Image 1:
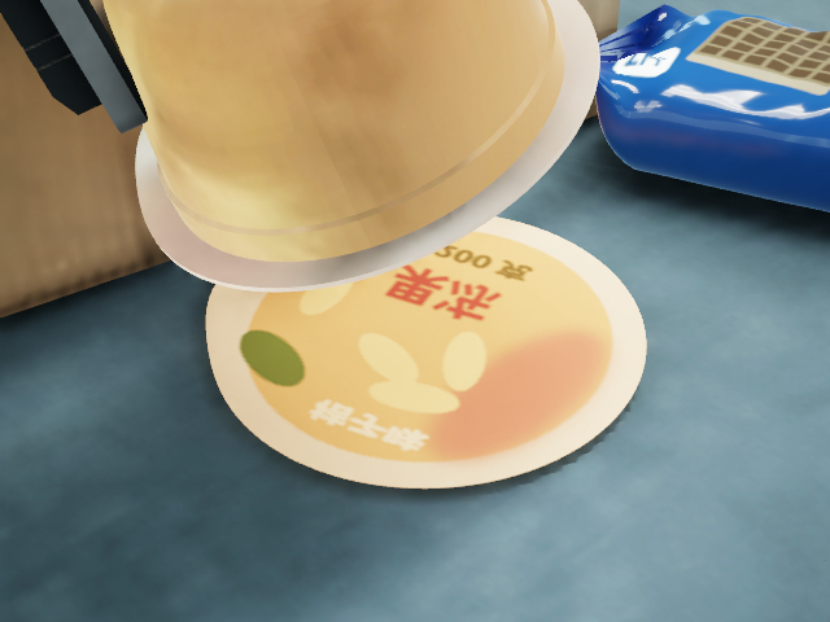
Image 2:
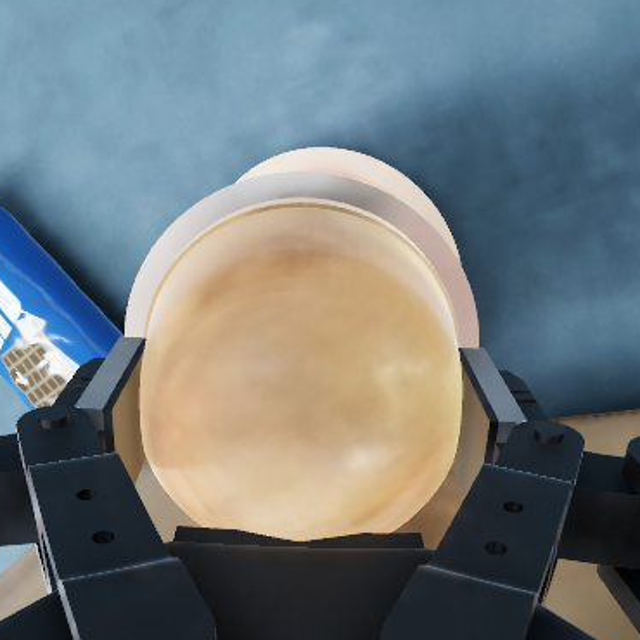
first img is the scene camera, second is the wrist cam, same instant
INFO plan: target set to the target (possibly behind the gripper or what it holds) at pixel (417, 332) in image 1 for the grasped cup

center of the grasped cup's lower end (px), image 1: (352, 115)
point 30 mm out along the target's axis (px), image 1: (413, 211)
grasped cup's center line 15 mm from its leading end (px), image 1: (321, 50)
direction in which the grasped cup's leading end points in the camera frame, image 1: [0.34, 0.68, 0.65]
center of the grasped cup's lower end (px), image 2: (309, 357)
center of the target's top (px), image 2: (331, 291)
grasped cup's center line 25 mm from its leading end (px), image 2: (309, 401)
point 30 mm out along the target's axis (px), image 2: (299, 321)
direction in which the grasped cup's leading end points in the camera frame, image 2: [-0.01, -0.26, 0.96]
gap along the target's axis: 53.5 mm
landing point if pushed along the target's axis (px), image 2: (364, 295)
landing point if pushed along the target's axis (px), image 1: (365, 342)
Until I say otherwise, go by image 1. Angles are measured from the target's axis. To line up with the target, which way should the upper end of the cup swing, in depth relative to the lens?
Away from the lens
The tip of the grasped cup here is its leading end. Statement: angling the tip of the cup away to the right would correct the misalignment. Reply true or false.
false
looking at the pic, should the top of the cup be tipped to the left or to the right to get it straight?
right
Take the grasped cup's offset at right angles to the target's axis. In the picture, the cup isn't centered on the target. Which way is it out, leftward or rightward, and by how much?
Leftward, 10.5 mm
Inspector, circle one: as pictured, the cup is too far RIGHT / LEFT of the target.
Left
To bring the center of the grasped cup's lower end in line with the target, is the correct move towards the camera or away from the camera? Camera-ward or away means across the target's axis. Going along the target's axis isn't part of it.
away
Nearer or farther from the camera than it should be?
nearer
